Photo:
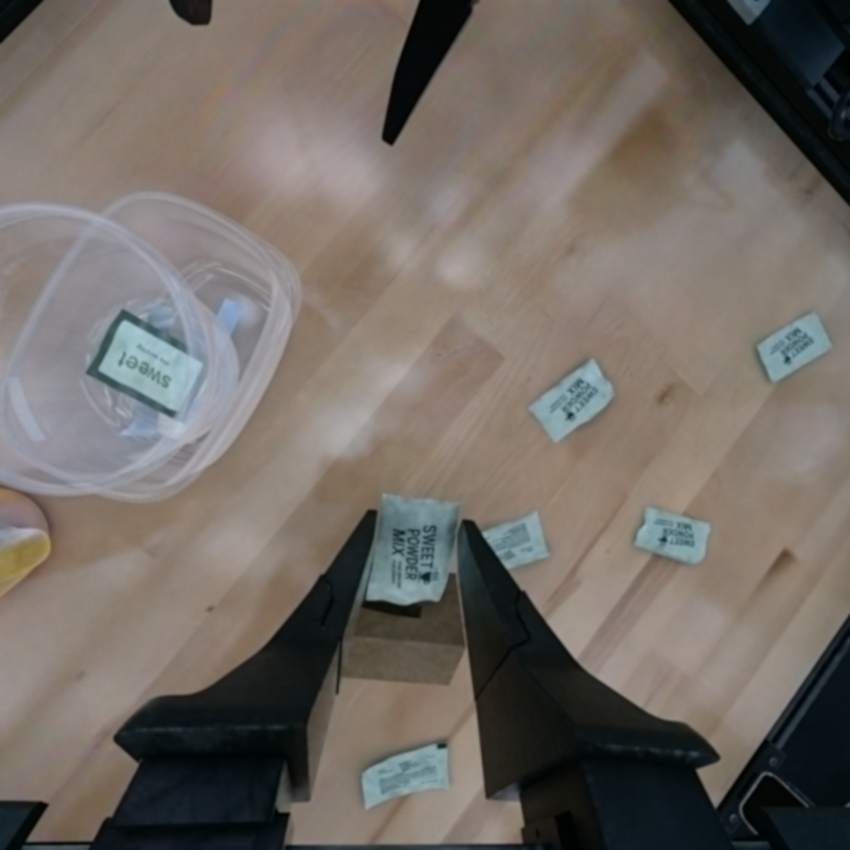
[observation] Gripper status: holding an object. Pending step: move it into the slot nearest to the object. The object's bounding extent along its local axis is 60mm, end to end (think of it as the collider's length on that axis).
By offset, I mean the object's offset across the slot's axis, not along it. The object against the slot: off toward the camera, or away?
toward the camera
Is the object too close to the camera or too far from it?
Too close
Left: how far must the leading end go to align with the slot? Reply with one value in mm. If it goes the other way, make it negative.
6.2
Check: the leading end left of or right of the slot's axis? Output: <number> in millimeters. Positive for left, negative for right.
-6.2
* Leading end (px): (402,601)
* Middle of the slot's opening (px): (387,607)
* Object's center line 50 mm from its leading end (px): (420,517)
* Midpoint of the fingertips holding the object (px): (418,521)
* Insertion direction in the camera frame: [-0.20, 0.88, 0.43]
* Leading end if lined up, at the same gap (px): (390,594)
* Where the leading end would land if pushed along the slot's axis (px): (399,615)
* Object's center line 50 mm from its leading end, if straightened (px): (424,520)
